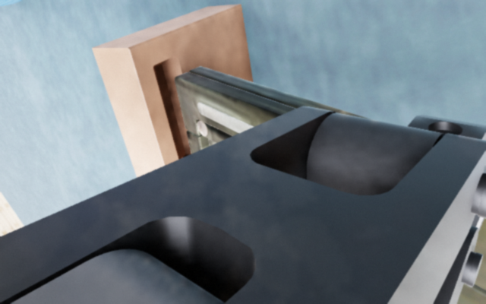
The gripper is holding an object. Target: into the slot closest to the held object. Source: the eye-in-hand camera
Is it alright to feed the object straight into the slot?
No. Tilt the object's back end 11° up in the image and 13° away from the camera, pivoting on its leading end. Move the object 2.2 mm up in the image and 7.7 mm toward the camera. Then guide it straight in.

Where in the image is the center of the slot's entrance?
[180, 116]

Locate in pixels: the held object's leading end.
[198, 123]

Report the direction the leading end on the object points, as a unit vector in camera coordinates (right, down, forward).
[-0.64, -0.33, 0.69]

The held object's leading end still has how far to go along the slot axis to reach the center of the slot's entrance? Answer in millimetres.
5.3 mm

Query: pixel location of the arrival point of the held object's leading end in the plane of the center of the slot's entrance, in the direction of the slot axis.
[190, 122]

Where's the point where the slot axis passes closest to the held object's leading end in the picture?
[188, 117]

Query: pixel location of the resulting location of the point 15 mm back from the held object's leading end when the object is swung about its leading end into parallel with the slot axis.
[222, 127]
